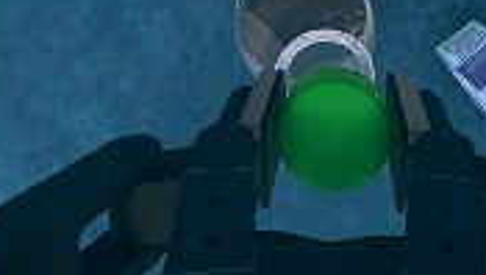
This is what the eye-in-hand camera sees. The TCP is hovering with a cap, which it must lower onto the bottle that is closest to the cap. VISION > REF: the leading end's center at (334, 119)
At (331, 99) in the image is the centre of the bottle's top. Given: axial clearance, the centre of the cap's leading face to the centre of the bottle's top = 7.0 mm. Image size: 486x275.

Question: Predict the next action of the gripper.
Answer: Swing the cap's rear end 6° to the right and 14° further from the camera, pivoting on its leading end. Shift the cap 1 mm to the right and 3 mm nearer to the camera. Then guide it straight on.
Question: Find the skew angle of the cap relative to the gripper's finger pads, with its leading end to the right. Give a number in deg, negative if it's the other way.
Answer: 0
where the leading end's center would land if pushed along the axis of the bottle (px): (331, 108)
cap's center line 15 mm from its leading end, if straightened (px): (343, 145)
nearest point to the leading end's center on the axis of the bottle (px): (335, 109)
